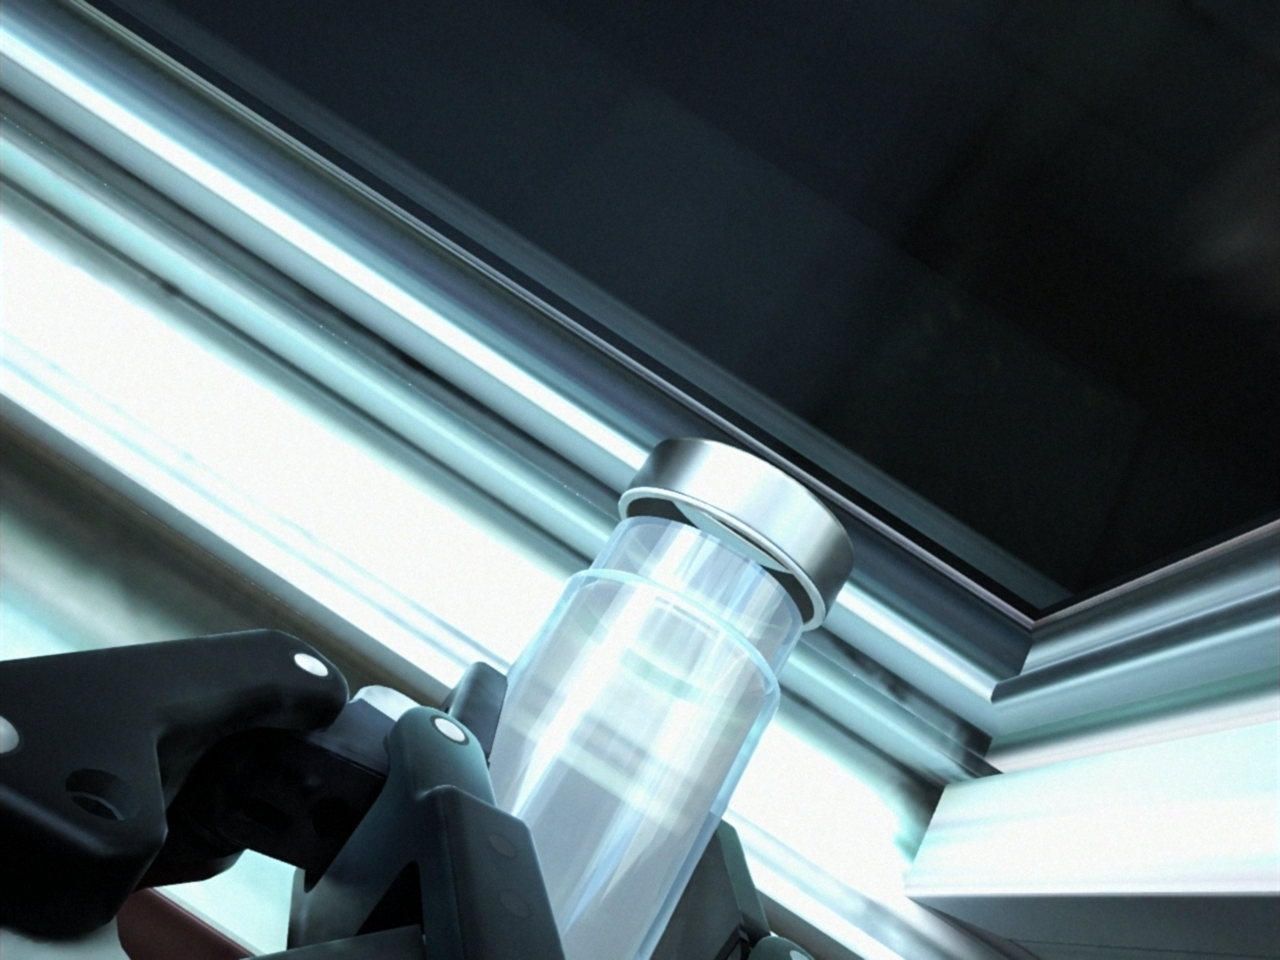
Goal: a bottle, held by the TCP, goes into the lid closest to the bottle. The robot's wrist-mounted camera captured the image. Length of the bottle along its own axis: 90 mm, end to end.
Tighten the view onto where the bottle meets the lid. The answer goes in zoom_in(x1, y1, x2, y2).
zoom_in(310, 270, 1000, 960)
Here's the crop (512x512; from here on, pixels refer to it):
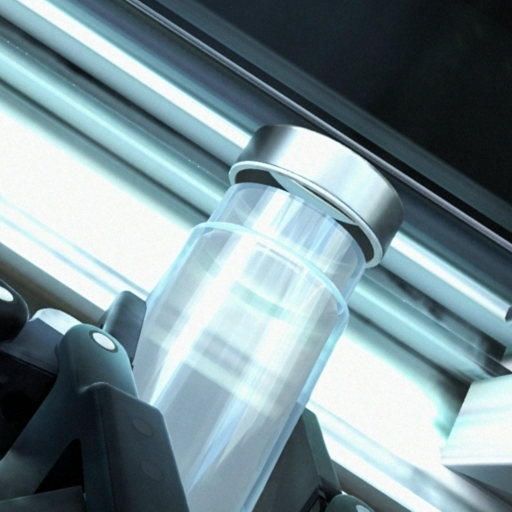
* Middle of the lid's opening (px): [302, 217]
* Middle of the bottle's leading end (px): [293, 232]
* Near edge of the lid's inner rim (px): [318, 192]
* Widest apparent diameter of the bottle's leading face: 158 px
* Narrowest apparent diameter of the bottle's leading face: 63 px
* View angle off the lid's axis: 70°
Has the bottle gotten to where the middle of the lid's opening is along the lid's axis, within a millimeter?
No
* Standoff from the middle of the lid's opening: 6 mm
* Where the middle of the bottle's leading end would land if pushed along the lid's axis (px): [306, 212]
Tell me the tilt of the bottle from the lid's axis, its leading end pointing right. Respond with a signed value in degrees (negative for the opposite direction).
-1
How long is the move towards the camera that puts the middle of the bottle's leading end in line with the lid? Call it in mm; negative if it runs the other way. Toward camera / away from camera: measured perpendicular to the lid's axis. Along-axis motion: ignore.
-5
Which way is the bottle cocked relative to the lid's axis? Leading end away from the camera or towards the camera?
Away
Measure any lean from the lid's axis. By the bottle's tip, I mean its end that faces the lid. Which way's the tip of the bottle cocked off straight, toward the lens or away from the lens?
Away
